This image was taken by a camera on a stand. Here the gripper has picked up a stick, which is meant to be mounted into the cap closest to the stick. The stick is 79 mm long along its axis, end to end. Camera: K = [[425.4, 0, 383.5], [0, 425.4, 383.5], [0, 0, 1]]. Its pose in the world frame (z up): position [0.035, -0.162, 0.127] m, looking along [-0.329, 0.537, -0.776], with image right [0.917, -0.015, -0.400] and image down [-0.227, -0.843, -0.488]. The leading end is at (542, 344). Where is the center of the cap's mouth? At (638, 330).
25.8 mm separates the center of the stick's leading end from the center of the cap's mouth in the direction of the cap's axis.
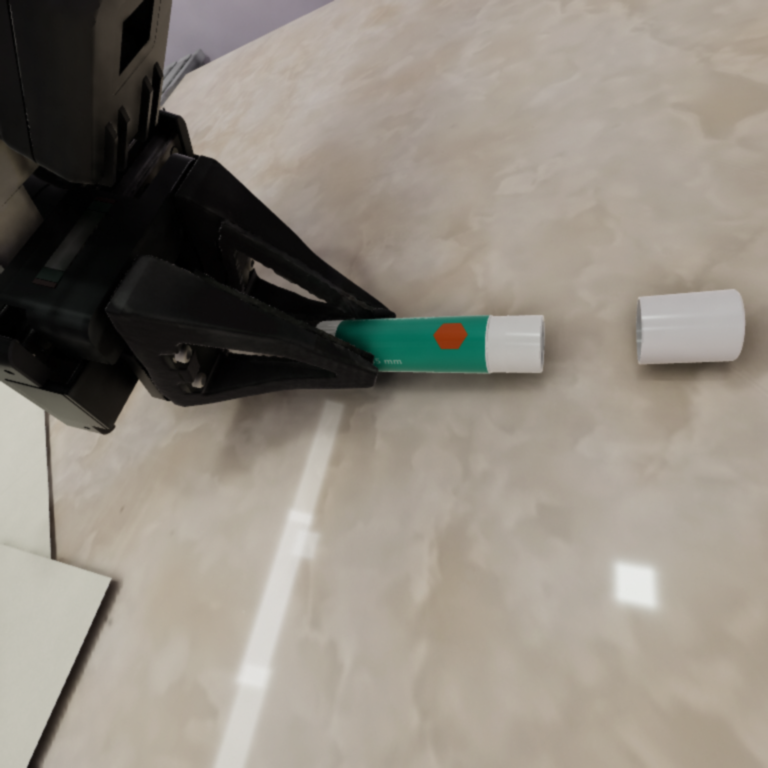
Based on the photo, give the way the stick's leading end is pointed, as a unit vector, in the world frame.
[0.96, -0.25, -0.07]
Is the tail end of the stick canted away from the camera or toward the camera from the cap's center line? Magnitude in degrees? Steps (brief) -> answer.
Leading end at (542, 344)
50 mm back along its center line: (393, 345)
If it were straight, that would be at (397, 351)
The difference has a component of 3.2 px toward the camera
At about 1.18 px/mm, that's 3.2 / 1.18 = 2.7 mm
Its tail end leans asin(2.7 / 50) = 3° that way, so its leading end points away from the camera
Final answer: toward, 3°
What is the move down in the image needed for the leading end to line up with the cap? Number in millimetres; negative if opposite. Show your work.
Leading end at (542, 344), cap at (638, 330)
Gap along the axis ≈ 25.8 mm
Pushed straight in, it lands at (639, 339)
Its miss has a component of 8.2 px down in the image
Scale that way ≈ 3.51 px/mm
Offset = 8.2 / 3.51 = 2.3 mm
Final answer: -2.3
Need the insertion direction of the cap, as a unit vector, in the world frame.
[0.97, -0.25, 0.00]
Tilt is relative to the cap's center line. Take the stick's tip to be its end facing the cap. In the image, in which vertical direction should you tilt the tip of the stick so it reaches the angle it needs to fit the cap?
Up
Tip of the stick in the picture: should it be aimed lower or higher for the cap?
higher
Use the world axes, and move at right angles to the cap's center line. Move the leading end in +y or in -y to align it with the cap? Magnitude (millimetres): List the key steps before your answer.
Move down in the image ≈ -2.3 mm, along [-0.20, -0.80, -0.57]
Move away from the camera ≈ 3.4 mm, along [0.14, 0.55, -0.82]
y: -2.3 × -0.8 + 3.4 × 0.55 = 3.7 mm
Final answer: +y, 3.7 mm
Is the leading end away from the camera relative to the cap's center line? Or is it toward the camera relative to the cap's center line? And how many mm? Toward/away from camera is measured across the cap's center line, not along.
Hard to tell from this view: somewhere between 15.0 mm toward and 0.0 mm. I'd look again from closer, or from another side.
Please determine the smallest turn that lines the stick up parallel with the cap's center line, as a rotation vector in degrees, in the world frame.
[-1, -4, 0]
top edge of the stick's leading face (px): (543, 314)
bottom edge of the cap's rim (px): (639, 362)
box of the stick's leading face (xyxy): [540, 315, 544, 372]
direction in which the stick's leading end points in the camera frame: [0.92, 0.03, -0.40]
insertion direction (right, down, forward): [0.89, -0.01, -0.45]
